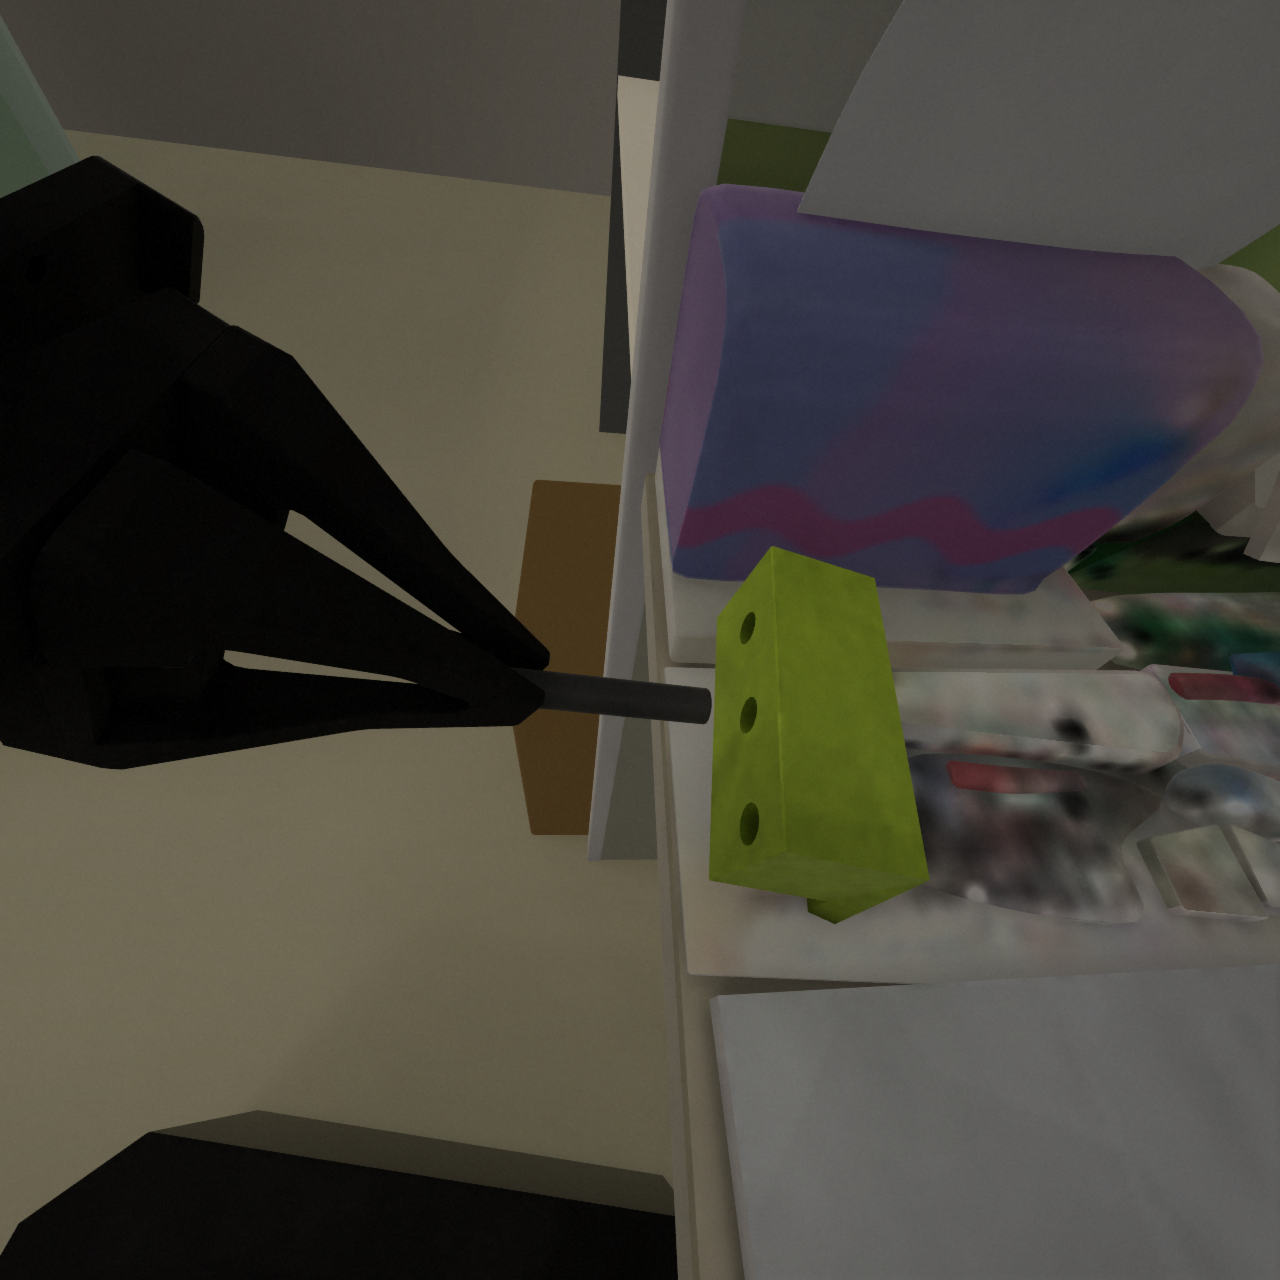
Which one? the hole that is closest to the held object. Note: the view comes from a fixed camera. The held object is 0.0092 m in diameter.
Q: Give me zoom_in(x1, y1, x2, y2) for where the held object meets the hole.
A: zoom_in(580, 540, 890, 850)
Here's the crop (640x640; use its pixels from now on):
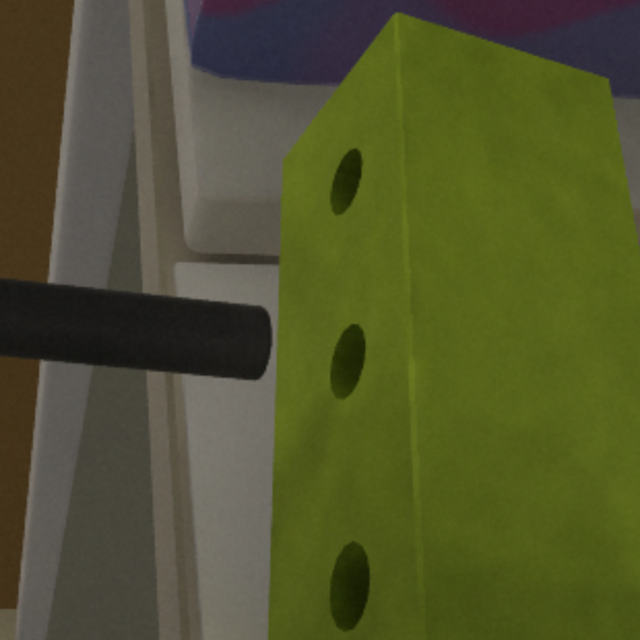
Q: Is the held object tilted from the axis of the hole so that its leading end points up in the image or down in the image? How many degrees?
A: Up, 8 degrees
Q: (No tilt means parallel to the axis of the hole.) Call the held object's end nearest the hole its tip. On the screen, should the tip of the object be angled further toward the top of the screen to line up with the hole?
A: No
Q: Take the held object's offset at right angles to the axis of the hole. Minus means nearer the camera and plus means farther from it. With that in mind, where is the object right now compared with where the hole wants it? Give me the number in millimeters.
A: -4.5 mm
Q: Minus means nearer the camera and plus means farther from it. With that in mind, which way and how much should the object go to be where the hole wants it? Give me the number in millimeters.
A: +4.5 mm
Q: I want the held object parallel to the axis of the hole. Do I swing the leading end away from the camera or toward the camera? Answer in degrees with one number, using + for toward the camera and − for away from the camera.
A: -3
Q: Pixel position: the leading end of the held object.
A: [262, 343]
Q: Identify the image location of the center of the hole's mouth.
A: [347, 361]
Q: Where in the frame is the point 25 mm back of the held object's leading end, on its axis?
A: [58, 323]
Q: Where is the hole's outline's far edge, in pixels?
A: [332, 357]
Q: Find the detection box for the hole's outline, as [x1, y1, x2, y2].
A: [330, 324, 365, 399]
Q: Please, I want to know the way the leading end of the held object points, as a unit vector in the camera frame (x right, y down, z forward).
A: [0.98, 0.12, 0.16]
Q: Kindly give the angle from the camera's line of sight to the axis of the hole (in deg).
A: 66 degrees
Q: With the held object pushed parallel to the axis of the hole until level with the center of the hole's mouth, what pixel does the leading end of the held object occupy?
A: [361, 368]
